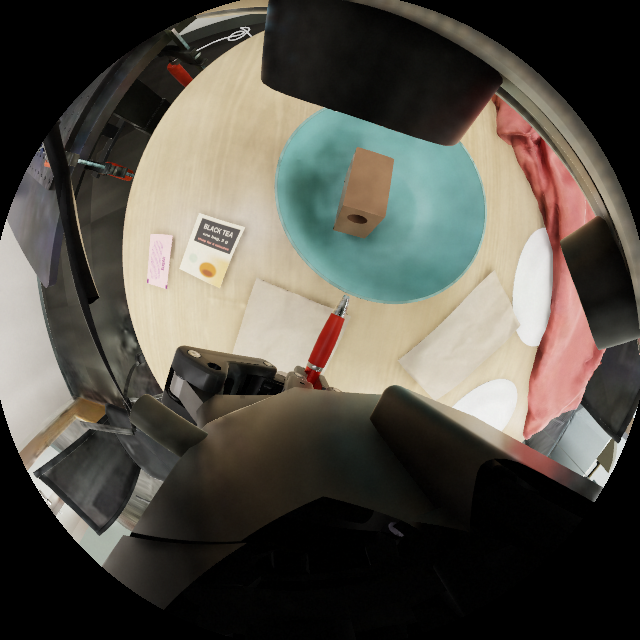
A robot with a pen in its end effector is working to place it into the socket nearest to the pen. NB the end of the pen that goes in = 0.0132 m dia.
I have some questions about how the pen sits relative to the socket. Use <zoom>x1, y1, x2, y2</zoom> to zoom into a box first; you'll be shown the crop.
<zoom>250, 170, 430, 350</zoom>
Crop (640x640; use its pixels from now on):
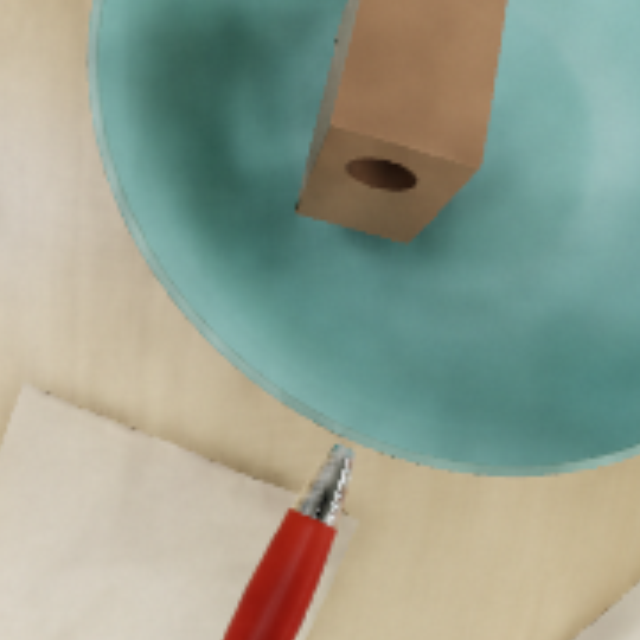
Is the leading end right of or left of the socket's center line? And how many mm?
5 mm right
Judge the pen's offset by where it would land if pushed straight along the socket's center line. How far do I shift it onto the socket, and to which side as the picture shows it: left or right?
5 mm to the left
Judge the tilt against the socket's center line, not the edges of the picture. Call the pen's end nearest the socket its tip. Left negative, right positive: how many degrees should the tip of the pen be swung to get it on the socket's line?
-11.2°
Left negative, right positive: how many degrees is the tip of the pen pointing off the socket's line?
11.2°
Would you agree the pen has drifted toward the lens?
No
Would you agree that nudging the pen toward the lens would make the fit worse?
No
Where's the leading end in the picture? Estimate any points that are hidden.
(345, 446)
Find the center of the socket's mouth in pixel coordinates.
(381, 174)
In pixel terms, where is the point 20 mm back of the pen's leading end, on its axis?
(303, 541)
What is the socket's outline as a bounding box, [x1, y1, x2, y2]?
[345, 157, 417, 190]
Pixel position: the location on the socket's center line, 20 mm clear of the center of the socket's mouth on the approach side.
(361, 265)
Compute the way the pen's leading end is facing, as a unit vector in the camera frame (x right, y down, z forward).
[0.41, -0.91, -0.07]
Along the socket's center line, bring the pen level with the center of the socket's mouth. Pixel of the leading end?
(402, 185)
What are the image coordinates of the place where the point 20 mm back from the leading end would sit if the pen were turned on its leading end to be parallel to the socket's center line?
(322, 548)
